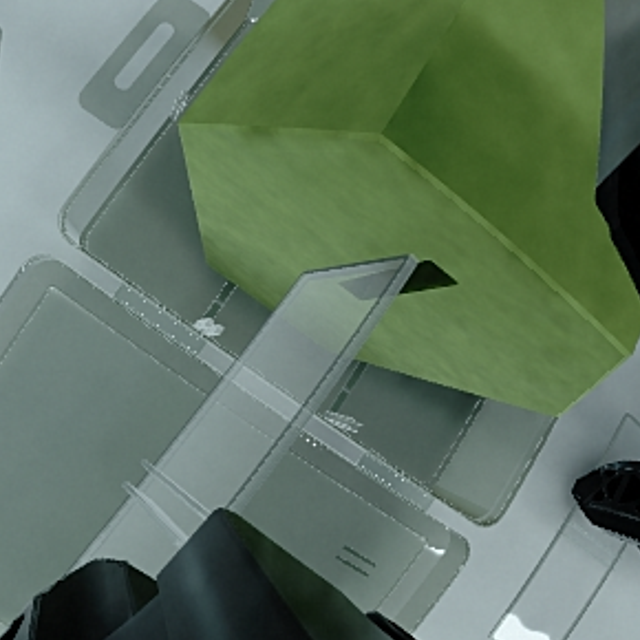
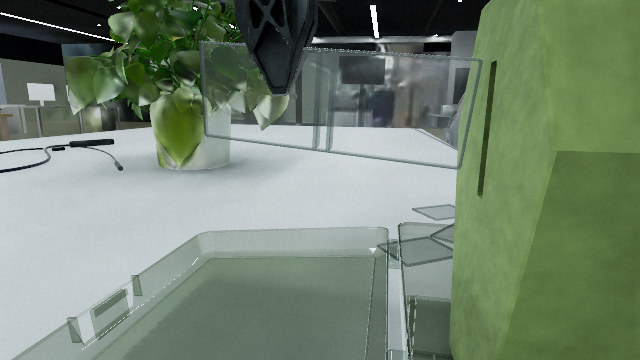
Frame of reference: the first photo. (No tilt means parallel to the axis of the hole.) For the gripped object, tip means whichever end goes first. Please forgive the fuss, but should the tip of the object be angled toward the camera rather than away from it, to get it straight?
Yes
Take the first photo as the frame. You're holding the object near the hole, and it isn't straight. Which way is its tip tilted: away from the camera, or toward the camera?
away
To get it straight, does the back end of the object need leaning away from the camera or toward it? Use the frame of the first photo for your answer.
Away from the camera
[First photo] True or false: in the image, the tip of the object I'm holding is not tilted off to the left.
True
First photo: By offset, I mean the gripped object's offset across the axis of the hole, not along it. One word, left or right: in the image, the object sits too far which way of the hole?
left
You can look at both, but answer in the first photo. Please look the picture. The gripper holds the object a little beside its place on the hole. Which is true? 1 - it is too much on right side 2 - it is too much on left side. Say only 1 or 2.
2
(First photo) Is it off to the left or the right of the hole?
left
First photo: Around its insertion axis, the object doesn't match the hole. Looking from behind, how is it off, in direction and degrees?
Clockwise by 8°
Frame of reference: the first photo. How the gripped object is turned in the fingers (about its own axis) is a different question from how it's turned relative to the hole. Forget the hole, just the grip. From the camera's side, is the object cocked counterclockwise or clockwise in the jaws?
clockwise
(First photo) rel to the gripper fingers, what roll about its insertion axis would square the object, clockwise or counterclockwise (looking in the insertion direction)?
counterclockwise
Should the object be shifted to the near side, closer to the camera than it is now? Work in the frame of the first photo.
No
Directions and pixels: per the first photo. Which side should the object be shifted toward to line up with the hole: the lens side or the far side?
the far side
